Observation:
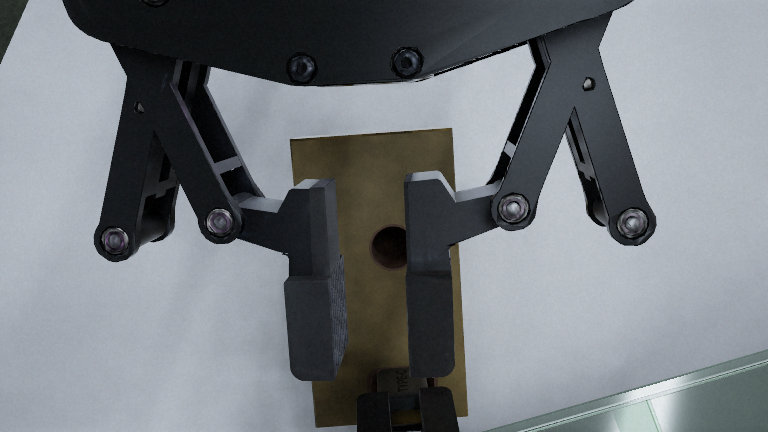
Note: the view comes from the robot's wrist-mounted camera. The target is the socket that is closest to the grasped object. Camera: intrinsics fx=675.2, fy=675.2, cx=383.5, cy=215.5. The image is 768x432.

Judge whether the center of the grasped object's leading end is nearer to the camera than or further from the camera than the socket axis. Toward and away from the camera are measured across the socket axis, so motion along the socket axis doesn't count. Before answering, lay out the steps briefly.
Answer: Leading end at (401, 379), socket at (402, 388)
Gap along the axis ≈ 1.6 mm
Pushed straight in, it lands at (401, 377)
Its miss has a component of 11.0 px nearer to the camera
Scale that way ≈ 3.43 px/mm
Offset = 11.0 / 3.43 = 3.2 mm
So: nearer
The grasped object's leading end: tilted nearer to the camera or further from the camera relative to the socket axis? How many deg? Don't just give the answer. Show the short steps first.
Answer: Leading end at (401, 379)
20 mm back along its center line: (405, 415)
If it were straight, that would be at (404, 410)
The difference has a component of 4.9 px further from the camera
At about 3.85 px/mm, that's 4.9 / 3.85 = 1.3 mm
Its back end leans asin(1.3 / 20) = 4° that way, so its leading end points nearer to the camera
So: nearer, 4°
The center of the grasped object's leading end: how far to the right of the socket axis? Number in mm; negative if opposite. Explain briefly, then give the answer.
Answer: Leading end at (401, 379), socket at (402, 388)
Gap along the axis ≈ 1.6 mm
Pushed straight in, it lands at (401, 377)
Its miss has a component of 0.6 px to the left
Scale that way ≈ 3.6 px/mm
Offset = 0.6 / 3.6 = 0.2 mm
So: -0.2
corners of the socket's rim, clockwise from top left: (369, 370), (433, 366), (435, 405), (372, 410)
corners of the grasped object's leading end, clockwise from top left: (376, 369), (424, 365), (426, 390), (378, 393)
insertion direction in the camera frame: [-0.02, -0.15, 0.99]
